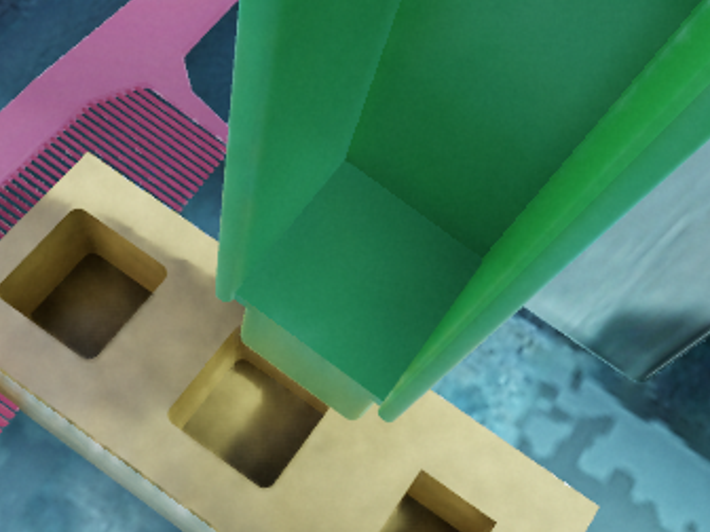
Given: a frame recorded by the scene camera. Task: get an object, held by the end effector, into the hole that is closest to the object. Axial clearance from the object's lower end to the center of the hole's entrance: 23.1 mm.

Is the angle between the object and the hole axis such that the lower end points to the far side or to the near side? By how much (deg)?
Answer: far side, 3.7°

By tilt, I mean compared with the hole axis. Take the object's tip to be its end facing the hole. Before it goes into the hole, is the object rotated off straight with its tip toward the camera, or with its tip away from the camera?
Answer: It's rotated with its tip away from the camera.

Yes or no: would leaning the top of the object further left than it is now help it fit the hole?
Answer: yes

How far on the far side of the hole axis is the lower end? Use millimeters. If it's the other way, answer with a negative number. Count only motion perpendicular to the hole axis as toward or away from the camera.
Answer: +4.2

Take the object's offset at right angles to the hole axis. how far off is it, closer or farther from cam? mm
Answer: farther, 4.2 mm

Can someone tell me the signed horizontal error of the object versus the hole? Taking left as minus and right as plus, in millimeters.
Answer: +8.3 mm
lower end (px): (336, 327)
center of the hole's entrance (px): (254, 403)
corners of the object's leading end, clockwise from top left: (320, 233), (433, 316), (353, 428), (234, 340)
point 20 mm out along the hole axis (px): (258, 356)
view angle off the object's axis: 18.4°
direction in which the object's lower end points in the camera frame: [-0.17, 0.31, 0.94]
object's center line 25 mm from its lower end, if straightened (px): (364, 232)
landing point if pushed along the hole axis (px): (319, 386)
